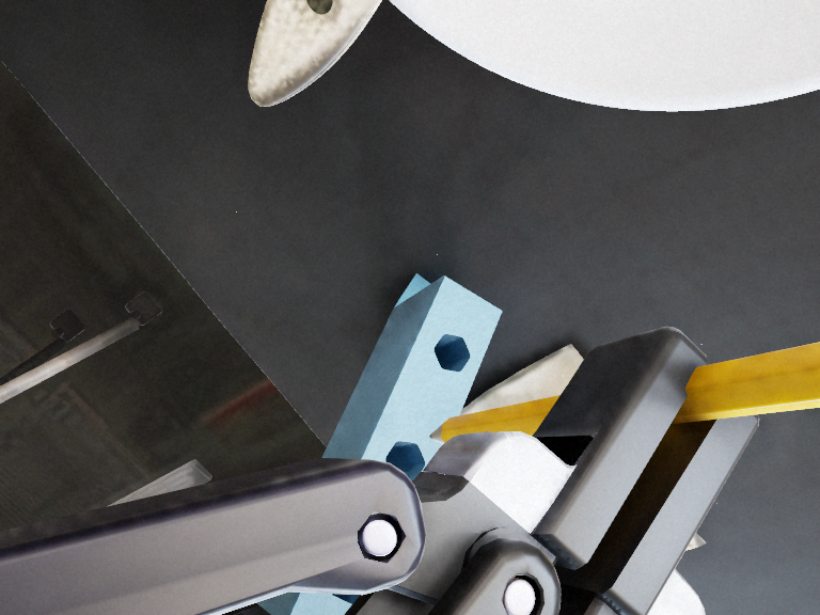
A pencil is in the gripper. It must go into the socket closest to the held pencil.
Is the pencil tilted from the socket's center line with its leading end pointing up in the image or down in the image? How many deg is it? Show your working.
Leading end at (431, 436)
50 mm back along its center line: (534, 420)
If it were straight, that would be at (531, 420)
The difference has a component of 0.6 px down in the image
At about 5.07 px/mm, that's 0.6 / 5.07 = 0.1 mm
Its rear end leans asin(0.1 / 50) = 0° that way
Answer: 0°
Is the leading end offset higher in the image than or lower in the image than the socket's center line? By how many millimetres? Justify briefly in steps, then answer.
Leading end at (431, 436), socket at (405, 461)
Gap along the axis ≈ 21.5 mm
Pushed straight in, it lands at (401, 441)
Its miss has a component of 20.5 px up in the image
Scale that way ≈ 3.52 px/mm
Offset = 20.5 / 3.52 = 5.8 mm
Answer: higher, 5.8 mm
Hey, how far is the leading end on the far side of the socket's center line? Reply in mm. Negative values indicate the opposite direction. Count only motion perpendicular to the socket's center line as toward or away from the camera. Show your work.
Leading end at (431, 436), socket at (405, 461)
Gap along the axis ≈ 21.5 mm
Pushed straight in, it lands at (401, 441)
Its miss has a component of 1.7 px closer to the camera
Scale that way ≈ 3.21 px/mm
Offset = 1.7 / 3.21 = 0.5 mm
Answer: -0.5
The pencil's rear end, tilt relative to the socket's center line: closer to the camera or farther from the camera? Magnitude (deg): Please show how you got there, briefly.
If it were straight, the pencil would be seen about 24° from end-on
It's seen about 25° from end-on
Its rear end leans 25 - 24 = 1° farther from the camera, so its leading end points closer to the camera
Answer: farther, 1°
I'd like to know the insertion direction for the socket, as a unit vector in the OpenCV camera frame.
[-0.37, 0.23, 0.90]
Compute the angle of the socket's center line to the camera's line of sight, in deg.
22°
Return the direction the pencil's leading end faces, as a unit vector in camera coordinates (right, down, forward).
[-0.39, 0.23, 0.89]
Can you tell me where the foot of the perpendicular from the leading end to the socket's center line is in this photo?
(435, 458)
